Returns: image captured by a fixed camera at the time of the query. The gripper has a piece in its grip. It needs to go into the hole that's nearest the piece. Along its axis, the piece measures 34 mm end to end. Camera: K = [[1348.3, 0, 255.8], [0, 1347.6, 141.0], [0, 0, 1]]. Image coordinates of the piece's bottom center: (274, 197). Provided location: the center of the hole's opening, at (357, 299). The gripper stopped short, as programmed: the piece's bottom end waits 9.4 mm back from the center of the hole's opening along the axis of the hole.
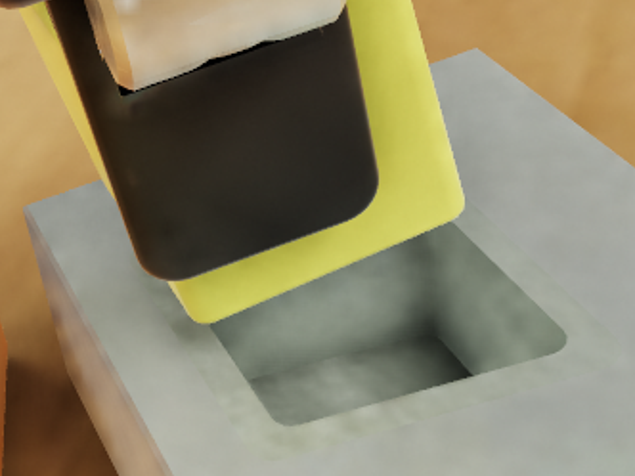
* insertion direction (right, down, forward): [0.13, 0.83, 0.55]
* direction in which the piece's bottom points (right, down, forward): [0.28, 0.74, 0.62]
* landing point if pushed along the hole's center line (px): (284, 268)
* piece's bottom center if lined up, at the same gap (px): (349, 226)
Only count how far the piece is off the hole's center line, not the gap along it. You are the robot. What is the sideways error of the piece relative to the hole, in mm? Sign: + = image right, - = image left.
-7 mm
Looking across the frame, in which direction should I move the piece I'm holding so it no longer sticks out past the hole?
To the right.
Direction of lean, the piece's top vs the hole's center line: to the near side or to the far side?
near side
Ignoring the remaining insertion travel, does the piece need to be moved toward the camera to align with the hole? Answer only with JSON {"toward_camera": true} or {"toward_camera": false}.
{"toward_camera": true}
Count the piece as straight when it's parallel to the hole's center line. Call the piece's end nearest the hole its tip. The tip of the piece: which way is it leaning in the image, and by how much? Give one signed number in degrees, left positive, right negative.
-9.4°
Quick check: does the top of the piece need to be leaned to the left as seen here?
No.
